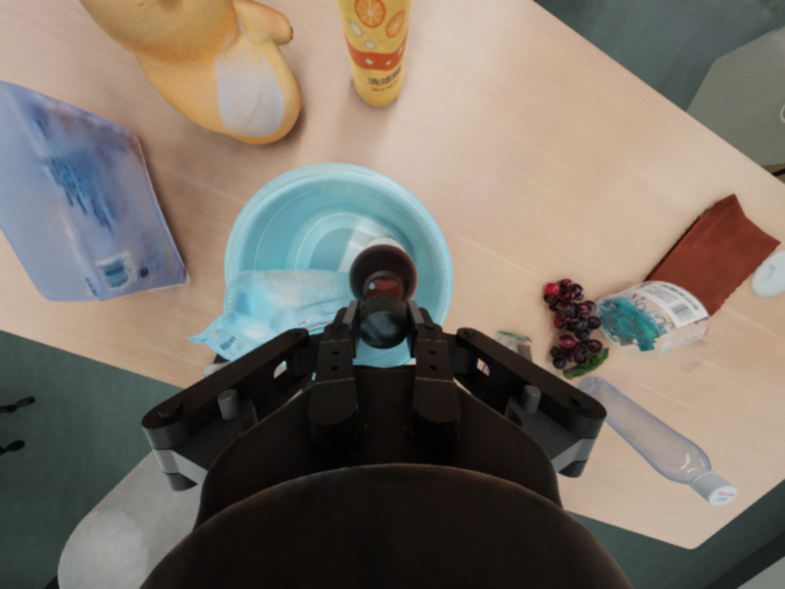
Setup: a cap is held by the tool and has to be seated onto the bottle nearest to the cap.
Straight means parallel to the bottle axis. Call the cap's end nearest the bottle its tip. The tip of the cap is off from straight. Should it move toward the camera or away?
away

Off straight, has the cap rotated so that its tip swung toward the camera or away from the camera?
Toward the camera

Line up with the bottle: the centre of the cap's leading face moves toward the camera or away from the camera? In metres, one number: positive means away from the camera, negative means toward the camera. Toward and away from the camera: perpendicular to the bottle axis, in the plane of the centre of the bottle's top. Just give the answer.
-0.0053

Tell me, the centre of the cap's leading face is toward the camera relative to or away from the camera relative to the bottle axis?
Away

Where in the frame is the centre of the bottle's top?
[383, 290]

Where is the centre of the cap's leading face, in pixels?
[383, 314]

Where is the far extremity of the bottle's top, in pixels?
[382, 309]

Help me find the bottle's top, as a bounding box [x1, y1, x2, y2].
[363, 271, 403, 309]

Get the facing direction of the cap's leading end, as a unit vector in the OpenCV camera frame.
[-0.03, -0.52, 0.85]

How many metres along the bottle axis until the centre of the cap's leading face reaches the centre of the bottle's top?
Unclear at this size: probably 0.0240 to 0.0440 m. A closer look would settle it.

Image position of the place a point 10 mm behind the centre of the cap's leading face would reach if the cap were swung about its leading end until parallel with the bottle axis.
[383, 320]

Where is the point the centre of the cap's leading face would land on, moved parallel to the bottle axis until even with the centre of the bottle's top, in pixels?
[383, 297]
